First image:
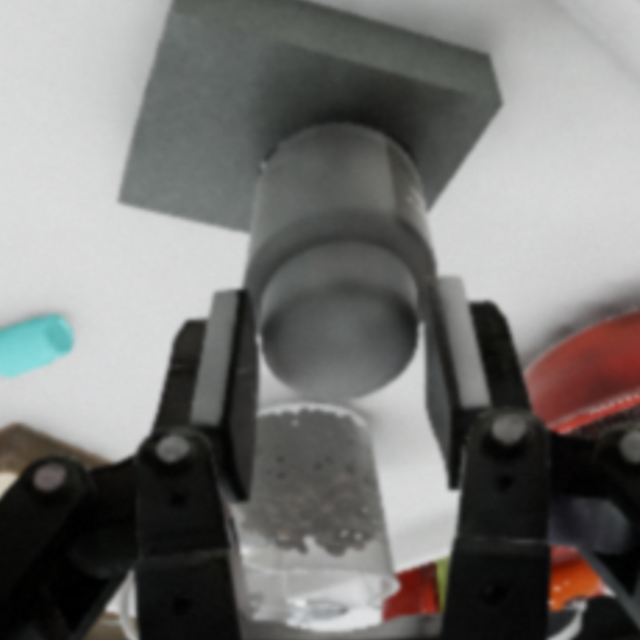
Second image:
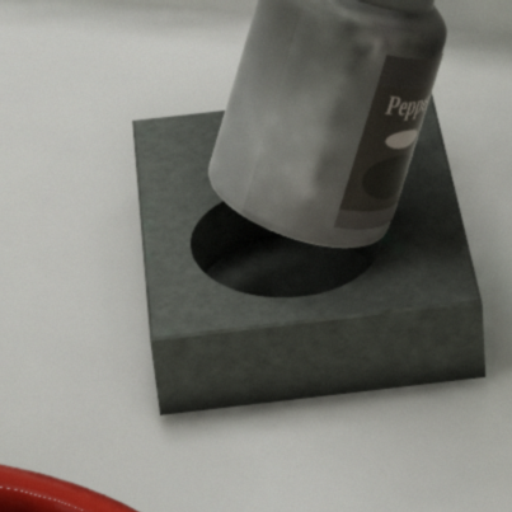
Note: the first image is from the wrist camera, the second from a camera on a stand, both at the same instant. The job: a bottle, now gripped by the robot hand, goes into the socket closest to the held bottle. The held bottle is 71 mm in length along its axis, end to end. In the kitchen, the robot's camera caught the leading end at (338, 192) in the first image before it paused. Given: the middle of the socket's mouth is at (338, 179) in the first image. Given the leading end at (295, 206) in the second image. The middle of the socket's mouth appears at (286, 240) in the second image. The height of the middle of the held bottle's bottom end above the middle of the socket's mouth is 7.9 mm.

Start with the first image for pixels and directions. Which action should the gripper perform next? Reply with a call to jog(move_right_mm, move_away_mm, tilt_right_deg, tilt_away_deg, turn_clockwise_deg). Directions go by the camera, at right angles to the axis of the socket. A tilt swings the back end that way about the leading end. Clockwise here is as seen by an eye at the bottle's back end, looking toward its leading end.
jog(0.4, 3.3, 1, 24, 0)
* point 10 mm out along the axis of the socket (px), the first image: (340, 206)
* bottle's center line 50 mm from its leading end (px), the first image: (339, 286)
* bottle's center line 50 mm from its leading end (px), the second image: (361, 4)
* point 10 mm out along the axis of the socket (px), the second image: (282, 204)
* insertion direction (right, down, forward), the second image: [0.05, 0.80, 0.59]
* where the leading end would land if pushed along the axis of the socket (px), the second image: (298, 234)
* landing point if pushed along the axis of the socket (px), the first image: (337, 171)
